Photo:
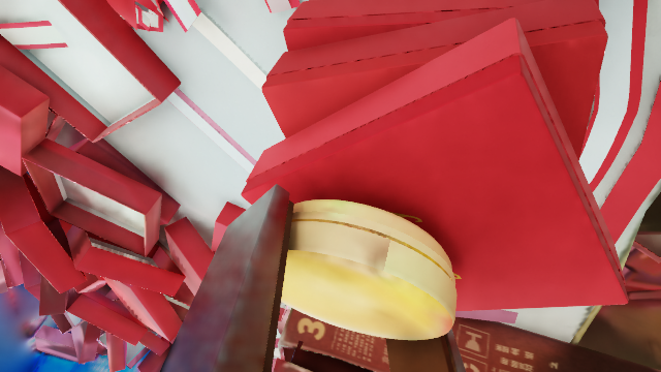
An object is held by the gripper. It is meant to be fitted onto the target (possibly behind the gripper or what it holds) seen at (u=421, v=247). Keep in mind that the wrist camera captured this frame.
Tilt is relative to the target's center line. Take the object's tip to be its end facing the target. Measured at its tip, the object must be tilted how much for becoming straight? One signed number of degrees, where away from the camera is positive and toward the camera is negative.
+5°
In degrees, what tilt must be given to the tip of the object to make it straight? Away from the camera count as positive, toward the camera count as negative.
+5°
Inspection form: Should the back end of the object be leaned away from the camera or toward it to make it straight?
The back end should be leaned 5° toward the camera.
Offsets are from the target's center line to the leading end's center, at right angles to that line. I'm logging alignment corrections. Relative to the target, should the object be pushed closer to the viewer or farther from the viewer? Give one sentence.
It should be pushed farther from the viewer.
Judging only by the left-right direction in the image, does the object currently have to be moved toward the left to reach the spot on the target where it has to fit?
No
